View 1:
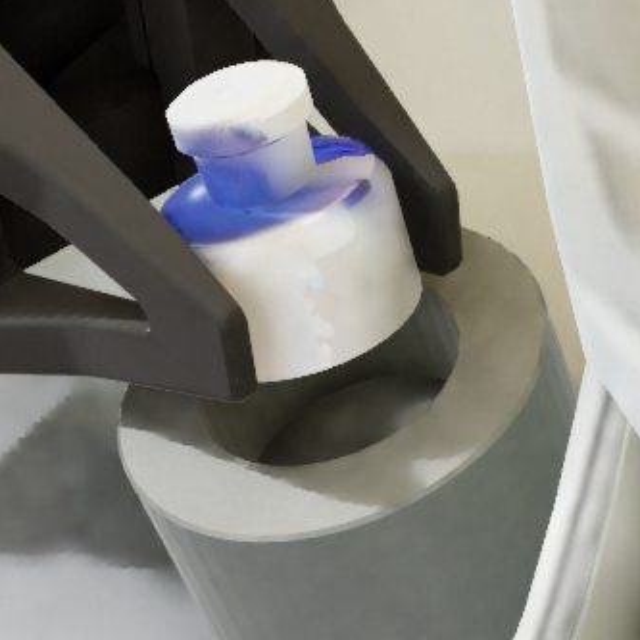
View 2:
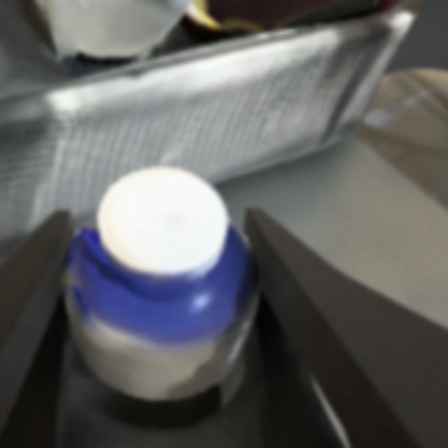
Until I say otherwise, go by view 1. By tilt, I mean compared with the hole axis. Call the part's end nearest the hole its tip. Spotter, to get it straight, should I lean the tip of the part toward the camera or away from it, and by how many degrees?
Away from the camera, 10°
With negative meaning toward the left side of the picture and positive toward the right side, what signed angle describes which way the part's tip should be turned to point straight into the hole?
+5°
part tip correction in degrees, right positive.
5
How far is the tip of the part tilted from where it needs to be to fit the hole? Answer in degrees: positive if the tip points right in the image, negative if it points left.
-5°
